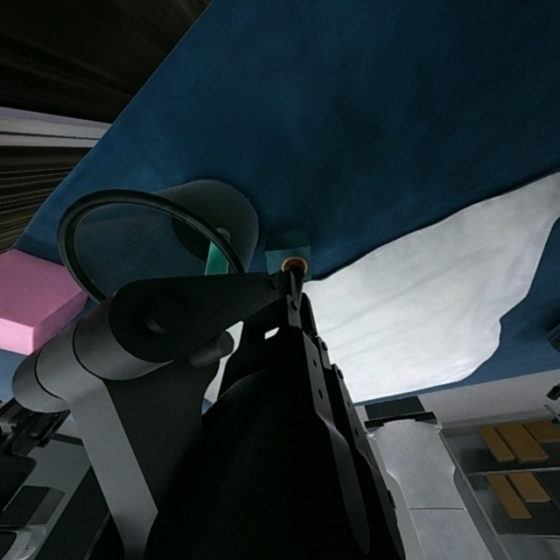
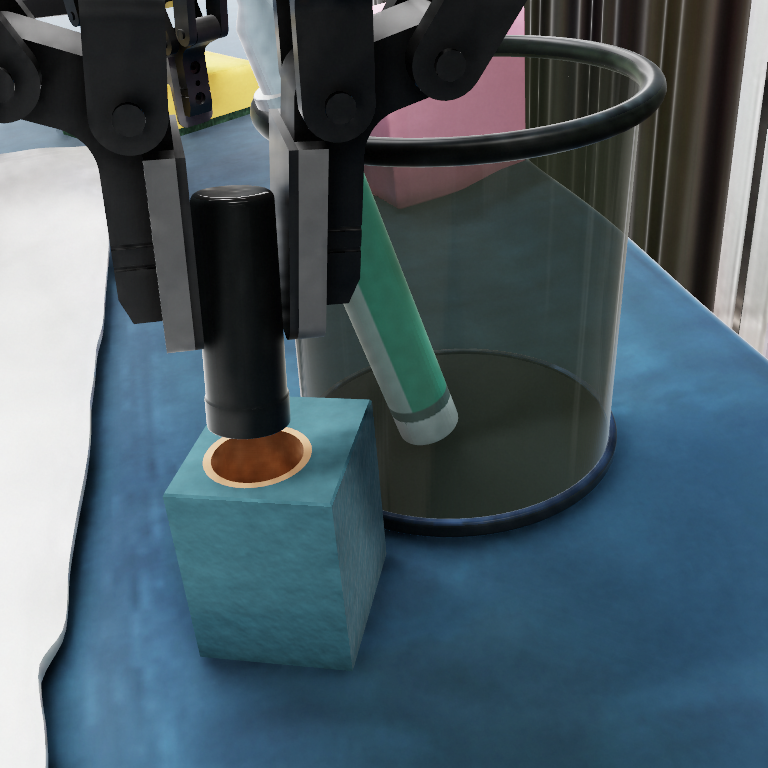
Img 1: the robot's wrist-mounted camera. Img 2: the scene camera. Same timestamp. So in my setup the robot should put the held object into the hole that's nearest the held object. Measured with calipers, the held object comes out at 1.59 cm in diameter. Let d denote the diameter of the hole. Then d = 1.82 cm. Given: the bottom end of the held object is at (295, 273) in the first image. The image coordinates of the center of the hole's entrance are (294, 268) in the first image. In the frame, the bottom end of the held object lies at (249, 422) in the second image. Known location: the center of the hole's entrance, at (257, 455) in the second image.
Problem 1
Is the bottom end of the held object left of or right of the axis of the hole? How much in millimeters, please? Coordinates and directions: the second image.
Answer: 1 mm left
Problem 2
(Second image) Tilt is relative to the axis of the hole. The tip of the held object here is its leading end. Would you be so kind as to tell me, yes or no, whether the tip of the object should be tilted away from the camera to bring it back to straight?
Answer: Yes
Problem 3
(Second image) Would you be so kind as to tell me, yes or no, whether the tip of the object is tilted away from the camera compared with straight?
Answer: No
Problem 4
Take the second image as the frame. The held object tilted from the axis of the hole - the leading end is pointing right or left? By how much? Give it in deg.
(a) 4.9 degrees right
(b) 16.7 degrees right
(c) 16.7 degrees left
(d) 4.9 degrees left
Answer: d
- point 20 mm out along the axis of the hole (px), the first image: (295, 282)
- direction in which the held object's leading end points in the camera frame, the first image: [0.19, -0.58, 0.79]
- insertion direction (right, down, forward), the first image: [0.02, -0.60, 0.80]
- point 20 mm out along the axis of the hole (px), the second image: (242, 366)
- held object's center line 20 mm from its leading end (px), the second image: (241, 323)
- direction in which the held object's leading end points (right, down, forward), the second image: [0.02, 0.93, 0.36]
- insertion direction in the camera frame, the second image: [0.08, 0.86, 0.51]
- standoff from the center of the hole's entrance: 8 mm
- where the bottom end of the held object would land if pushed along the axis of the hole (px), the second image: (254, 455)
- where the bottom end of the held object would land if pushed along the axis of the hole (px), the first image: (294, 268)
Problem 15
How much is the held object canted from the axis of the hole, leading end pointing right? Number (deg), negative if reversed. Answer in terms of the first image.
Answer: +10.0
